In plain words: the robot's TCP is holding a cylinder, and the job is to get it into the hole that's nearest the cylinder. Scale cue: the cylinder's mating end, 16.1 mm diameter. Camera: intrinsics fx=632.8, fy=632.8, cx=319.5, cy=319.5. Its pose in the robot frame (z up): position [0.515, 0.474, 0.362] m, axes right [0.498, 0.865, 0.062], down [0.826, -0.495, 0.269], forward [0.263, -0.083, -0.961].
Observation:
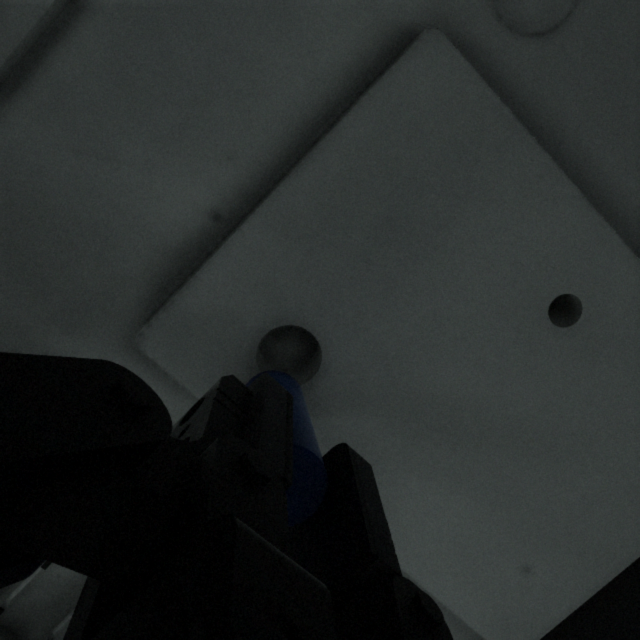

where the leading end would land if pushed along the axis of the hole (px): x=272, y=393
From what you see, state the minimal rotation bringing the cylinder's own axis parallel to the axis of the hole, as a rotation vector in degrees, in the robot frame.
[5, 2, 0]
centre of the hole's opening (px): x=289, y=356
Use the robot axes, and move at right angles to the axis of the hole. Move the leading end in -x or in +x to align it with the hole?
-x
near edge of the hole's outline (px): x=289, y=325
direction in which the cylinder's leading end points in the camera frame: [-0.13, -0.19, 0.97]
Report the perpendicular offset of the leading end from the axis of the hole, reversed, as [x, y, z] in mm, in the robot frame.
[-6.4, 8.9, 0.0]
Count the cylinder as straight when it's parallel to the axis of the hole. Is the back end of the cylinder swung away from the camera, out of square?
No
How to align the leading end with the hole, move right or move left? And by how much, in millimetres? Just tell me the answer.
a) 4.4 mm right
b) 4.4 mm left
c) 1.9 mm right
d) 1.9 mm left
a
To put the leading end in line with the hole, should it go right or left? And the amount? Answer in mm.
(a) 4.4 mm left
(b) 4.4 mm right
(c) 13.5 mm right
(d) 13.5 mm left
b
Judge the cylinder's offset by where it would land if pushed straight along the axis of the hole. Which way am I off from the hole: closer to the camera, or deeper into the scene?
Deeper into the scene.
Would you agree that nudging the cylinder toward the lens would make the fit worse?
No
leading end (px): x=272, y=400
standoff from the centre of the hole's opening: 4.6 mm
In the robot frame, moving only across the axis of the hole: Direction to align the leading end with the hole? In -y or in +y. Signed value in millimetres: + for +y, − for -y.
8.9
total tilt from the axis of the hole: 5.9 deg
